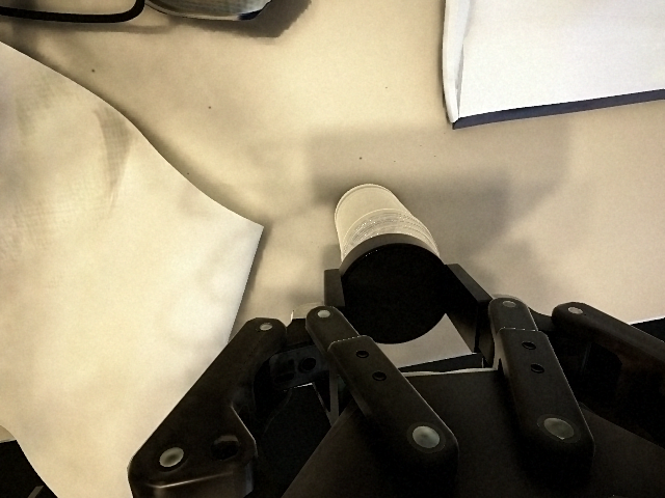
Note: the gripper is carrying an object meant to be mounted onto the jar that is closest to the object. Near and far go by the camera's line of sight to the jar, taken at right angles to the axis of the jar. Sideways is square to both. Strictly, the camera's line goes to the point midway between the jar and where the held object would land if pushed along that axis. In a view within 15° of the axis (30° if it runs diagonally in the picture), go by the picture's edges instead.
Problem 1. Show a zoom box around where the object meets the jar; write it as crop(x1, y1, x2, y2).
crop(290, 160, 510, 380)
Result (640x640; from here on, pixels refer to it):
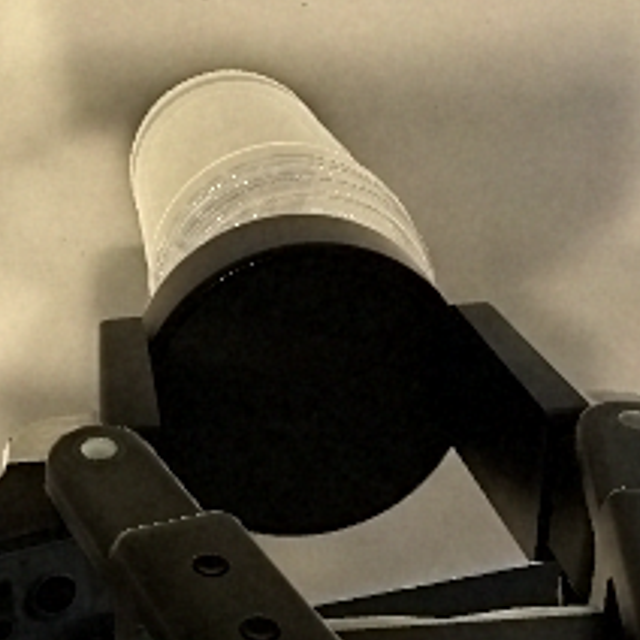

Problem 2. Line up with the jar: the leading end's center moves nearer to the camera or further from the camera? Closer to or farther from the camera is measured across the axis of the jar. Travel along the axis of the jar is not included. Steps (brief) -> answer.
Leading end at [289, 360], jar at [307, 323]
Gap along the axis ≈ 4.4 mm
Pushed straight on, it lands at [284, 348]
Its miss has a component of 13.3 px further from the camera
Scale that way ≈ 5.58 px/mm
Offset = 13.3 / 5.58 = 2.4 mm
So: nearer

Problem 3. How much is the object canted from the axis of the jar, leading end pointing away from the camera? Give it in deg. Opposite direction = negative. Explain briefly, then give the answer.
Leading end at [289, 360]
10 mm back along its center line: [302, 391]
If it were straight, that would be at [301, 388]
The difference has a component of 2.6 px further from the camera
At about 5.93 px/mm, that's 2.6 / 5.93 = 0.4 mm
Its tail end leans asin(0.4 / 10) = 2° that way, so its leading end points nearer to the camera
So: -2
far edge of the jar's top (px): [356, 429]
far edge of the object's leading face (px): [346, 478]
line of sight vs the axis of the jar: 26 deg
